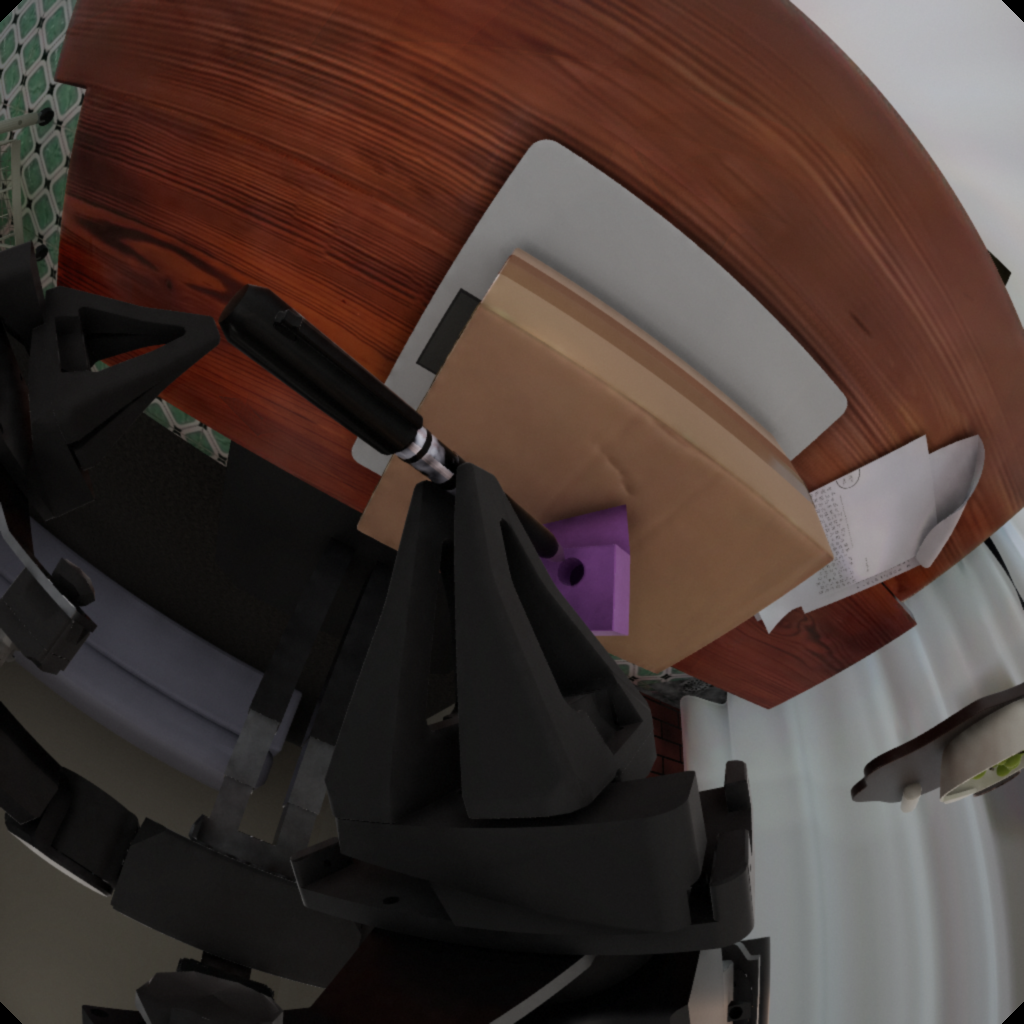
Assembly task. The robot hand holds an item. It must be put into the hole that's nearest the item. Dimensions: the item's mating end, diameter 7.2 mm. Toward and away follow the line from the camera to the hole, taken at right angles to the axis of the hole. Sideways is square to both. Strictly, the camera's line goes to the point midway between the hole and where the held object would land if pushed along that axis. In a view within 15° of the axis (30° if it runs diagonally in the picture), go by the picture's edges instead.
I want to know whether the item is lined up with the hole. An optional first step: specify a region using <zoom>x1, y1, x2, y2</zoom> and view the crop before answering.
<zoom>500, 500, 600, 600</zoom>
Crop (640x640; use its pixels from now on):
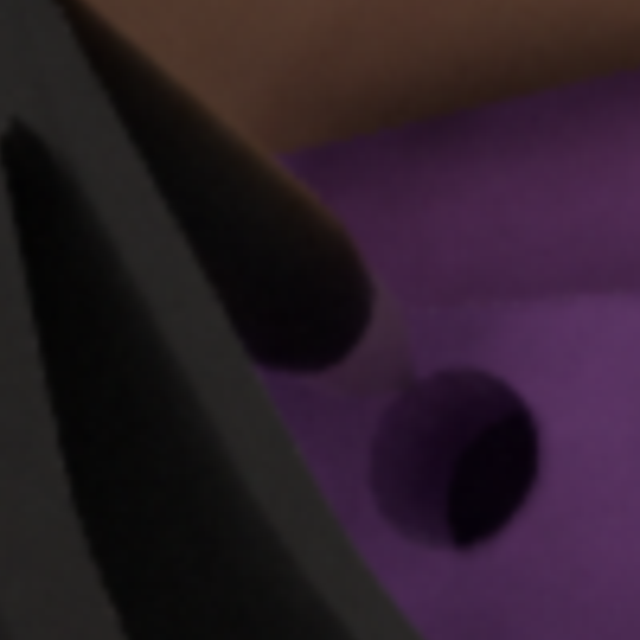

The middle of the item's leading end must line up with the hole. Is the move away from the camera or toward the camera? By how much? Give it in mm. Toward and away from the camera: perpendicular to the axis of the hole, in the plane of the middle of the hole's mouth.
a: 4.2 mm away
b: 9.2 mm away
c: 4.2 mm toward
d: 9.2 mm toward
c
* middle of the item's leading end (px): (415, 388)
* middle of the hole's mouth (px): (452, 458)
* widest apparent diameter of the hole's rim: 187 px
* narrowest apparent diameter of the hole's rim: 164 px
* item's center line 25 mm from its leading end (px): (226, 244)
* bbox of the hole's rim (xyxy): [368, 367, 537, 549]
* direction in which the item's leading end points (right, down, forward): [0.48, 0.38, 0.79]

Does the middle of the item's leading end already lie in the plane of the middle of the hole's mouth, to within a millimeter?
yes
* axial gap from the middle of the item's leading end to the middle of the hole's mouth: 0.2 mm
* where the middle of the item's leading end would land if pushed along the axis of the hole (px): (416, 389)
